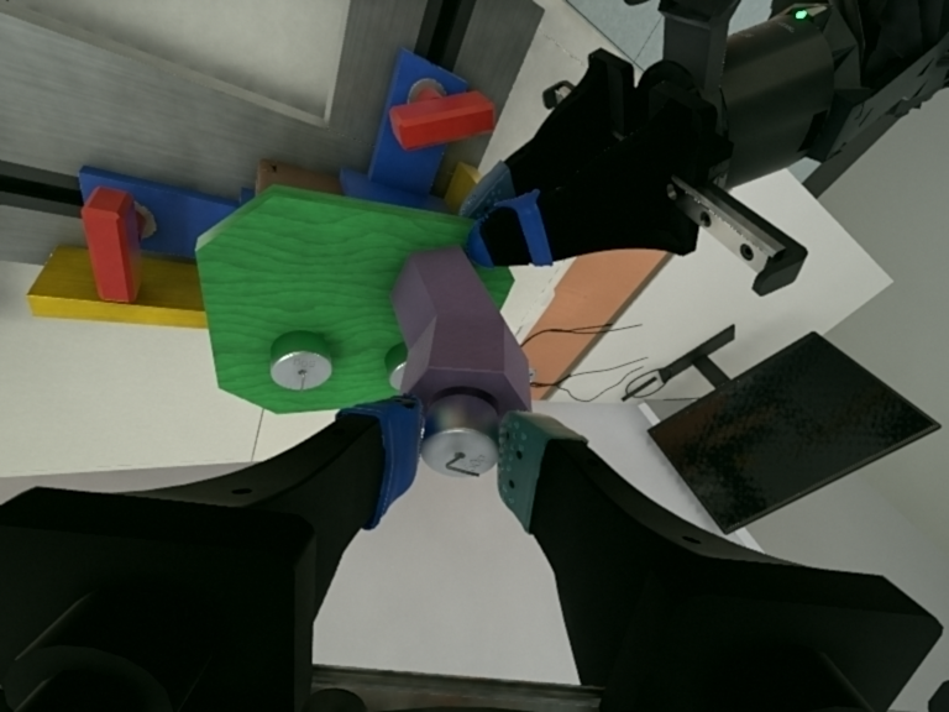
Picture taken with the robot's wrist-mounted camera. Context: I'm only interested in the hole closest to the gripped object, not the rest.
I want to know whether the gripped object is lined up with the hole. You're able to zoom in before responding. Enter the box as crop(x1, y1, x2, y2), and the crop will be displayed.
crop(360, 350, 540, 530)
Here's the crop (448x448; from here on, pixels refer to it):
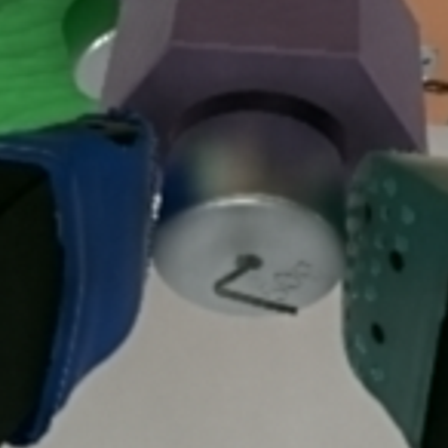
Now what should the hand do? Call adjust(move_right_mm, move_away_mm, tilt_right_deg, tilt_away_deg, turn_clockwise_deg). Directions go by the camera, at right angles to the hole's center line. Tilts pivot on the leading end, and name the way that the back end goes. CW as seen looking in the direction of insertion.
adjust(0.4, 0.3, -1, 8, 0)
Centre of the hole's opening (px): (260, 147)
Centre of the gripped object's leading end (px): (254, 173)
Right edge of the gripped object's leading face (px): (344, 179)
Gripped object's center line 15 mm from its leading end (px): (248, 264)
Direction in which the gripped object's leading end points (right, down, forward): [0.03, -0.62, 0.78]
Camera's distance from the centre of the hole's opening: 13.2 cm
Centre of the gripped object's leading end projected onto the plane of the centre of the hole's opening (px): (257, 145)
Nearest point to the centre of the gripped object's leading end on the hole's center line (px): (257, 174)
